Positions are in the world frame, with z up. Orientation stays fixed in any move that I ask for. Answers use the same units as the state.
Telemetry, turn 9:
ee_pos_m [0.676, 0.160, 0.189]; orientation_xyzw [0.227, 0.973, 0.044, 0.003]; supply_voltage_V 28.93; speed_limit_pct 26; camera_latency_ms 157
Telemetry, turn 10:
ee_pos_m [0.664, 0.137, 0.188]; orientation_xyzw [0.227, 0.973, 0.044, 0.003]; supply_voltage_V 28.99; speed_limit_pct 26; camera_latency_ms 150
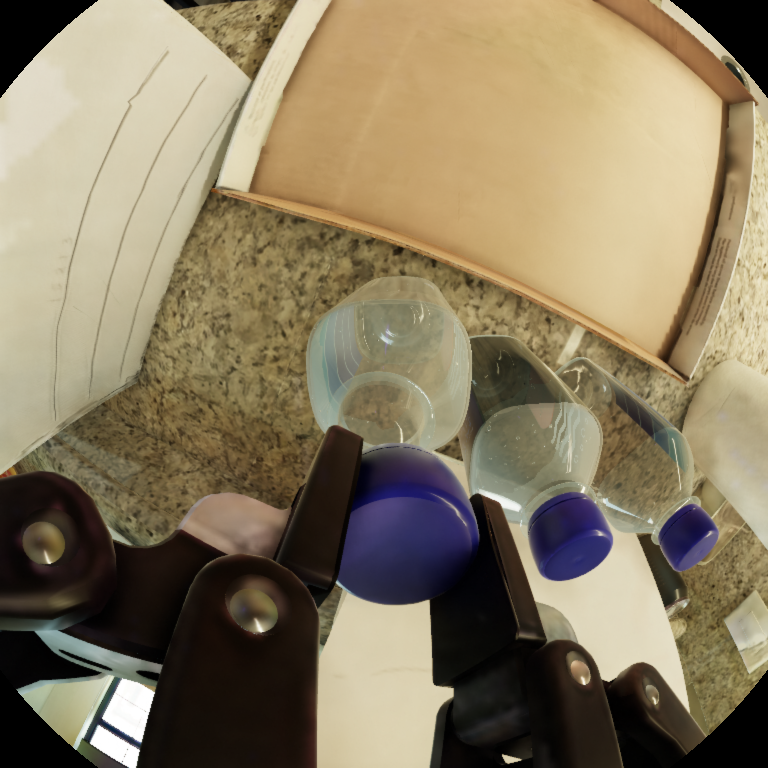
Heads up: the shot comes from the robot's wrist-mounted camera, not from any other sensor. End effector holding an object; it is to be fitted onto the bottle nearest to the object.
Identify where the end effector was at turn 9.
[0.676, 0.160, 0.189]
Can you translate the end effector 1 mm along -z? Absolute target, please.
[0.664, 0.137, 0.187]
